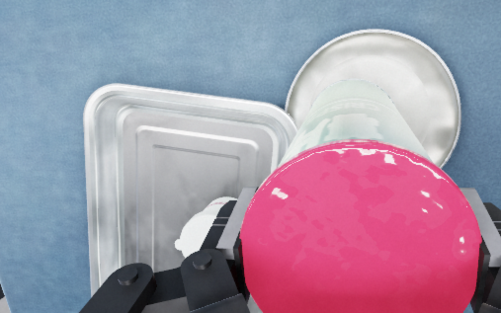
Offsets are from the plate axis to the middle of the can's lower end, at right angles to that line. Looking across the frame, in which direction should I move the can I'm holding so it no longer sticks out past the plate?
To the right.
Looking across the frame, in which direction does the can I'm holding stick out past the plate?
To the left.
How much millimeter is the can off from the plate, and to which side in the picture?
14.4 mm to the left
